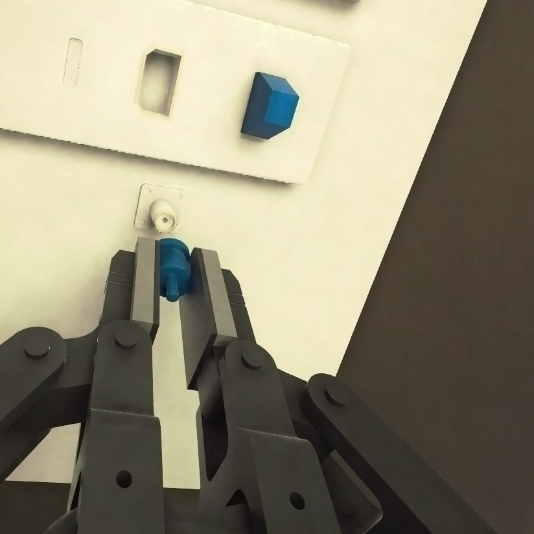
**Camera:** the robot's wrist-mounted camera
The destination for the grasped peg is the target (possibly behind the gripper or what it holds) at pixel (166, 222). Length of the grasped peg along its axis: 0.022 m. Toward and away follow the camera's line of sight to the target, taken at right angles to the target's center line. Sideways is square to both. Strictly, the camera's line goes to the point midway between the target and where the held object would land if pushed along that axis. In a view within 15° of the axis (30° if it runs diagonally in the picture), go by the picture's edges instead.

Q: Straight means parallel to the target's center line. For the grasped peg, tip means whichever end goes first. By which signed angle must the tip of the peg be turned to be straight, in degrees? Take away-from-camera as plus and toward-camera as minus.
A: +9°
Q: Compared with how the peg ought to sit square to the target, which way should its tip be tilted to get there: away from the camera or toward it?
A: Away from the camera
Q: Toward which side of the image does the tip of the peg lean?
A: Right
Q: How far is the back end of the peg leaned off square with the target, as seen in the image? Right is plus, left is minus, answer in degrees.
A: -11°
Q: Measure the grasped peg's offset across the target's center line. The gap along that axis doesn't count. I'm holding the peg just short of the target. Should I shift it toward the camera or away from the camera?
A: I should shift it toward the camera.
